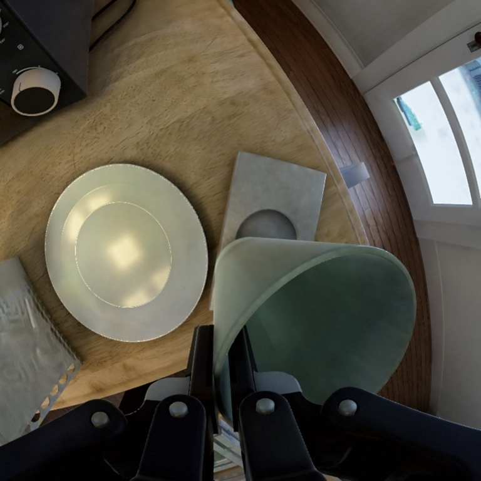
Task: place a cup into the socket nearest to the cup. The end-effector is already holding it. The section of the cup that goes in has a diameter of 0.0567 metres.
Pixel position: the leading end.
(247, 269)
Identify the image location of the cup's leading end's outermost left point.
(214, 271)
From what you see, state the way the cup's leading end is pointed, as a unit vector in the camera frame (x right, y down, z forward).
[-0.22, -0.16, 0.96]
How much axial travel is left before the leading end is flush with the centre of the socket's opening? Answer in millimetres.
Hard to tell at this size: about 0 to 17 mm. A closer look would help.
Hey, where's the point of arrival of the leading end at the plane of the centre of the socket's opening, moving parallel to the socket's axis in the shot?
(246, 267)
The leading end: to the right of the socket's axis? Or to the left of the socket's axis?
left
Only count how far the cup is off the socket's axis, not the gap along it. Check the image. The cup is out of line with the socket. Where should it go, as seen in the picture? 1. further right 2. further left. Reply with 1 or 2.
1
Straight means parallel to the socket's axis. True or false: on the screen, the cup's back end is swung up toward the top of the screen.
False
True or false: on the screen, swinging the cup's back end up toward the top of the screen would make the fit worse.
False
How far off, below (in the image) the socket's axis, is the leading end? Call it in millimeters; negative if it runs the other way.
+21
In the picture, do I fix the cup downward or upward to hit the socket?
Fix it upward in the picture.
